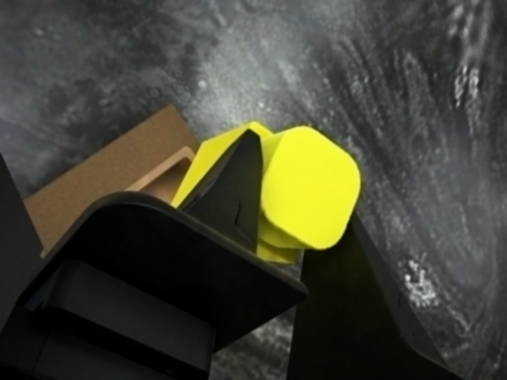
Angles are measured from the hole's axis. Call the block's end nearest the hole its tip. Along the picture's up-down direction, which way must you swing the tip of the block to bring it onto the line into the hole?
Downward
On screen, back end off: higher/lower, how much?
Lower, 3°
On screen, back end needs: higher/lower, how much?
Higher, 3°
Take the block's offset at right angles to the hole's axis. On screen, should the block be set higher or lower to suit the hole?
lower
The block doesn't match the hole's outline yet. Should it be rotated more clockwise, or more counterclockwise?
It should be rotated more clockwise.
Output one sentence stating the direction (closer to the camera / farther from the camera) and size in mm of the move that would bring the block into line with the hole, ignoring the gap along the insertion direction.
Move it 3.8 mm closer to the camera.
